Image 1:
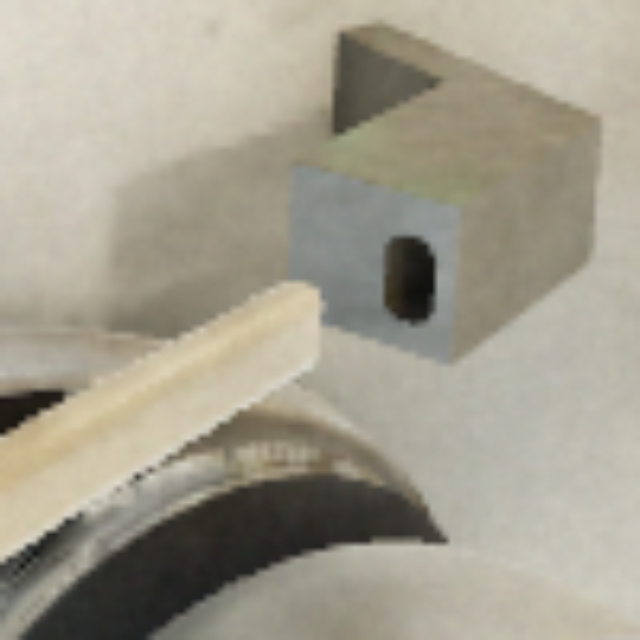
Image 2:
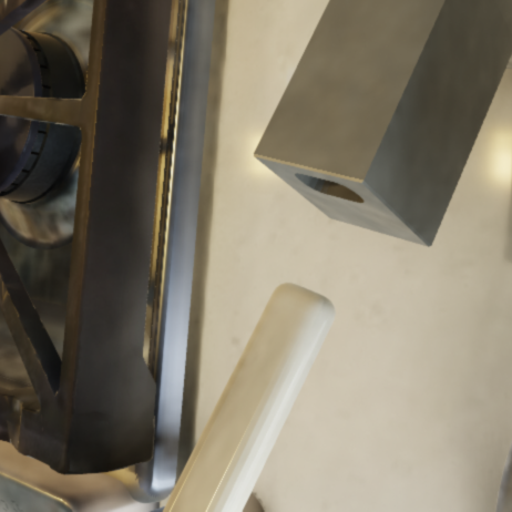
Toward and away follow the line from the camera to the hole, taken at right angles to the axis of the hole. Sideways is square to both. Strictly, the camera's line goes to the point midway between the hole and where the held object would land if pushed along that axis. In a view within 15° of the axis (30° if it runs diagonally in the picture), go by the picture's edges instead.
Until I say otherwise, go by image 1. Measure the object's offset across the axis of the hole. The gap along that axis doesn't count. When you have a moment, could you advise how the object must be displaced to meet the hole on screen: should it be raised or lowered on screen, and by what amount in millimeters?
Lowered, 3.7 mm

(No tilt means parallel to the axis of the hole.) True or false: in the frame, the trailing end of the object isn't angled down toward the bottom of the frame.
True

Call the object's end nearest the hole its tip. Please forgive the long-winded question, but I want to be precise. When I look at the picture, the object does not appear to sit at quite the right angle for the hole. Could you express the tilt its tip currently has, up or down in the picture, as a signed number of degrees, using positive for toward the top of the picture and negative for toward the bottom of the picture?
-2°

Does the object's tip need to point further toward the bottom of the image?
No

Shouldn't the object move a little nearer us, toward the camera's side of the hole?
Yes

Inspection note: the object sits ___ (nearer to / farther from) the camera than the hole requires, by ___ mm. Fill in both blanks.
Farther from, 6.3 mm

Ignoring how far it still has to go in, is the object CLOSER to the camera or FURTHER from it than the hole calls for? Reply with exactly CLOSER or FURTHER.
FURTHER
